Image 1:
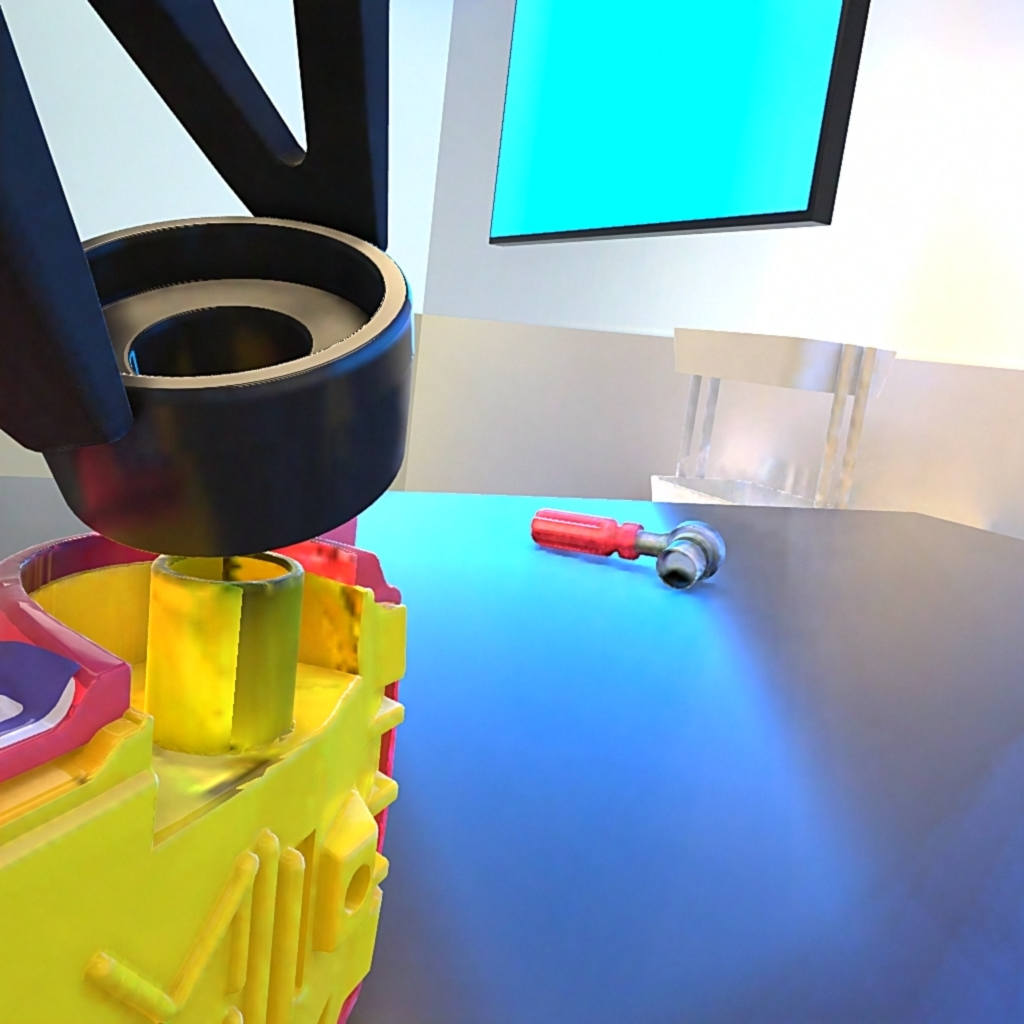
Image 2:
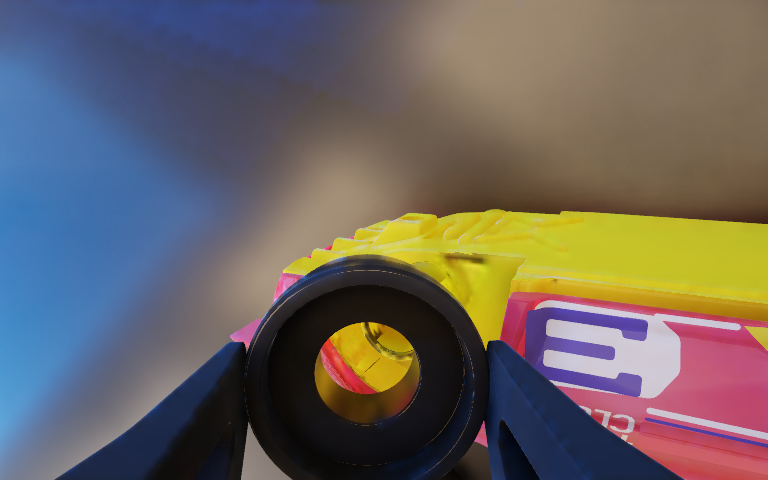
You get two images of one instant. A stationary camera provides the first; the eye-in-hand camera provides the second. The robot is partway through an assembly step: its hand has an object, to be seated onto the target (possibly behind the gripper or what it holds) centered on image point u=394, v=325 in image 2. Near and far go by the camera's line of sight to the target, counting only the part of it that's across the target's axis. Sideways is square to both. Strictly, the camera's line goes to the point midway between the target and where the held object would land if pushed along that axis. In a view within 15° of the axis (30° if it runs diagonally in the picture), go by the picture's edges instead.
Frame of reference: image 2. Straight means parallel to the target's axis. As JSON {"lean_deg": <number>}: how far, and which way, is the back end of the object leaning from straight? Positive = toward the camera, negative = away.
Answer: {"lean_deg": 25}
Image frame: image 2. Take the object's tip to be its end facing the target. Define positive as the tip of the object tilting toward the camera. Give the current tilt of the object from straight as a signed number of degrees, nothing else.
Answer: -25
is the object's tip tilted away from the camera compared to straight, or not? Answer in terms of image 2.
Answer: yes
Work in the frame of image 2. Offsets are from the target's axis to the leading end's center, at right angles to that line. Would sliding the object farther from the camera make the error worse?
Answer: No
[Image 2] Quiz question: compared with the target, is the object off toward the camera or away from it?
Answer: Toward it
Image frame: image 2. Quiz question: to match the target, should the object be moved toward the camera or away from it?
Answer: Away from it
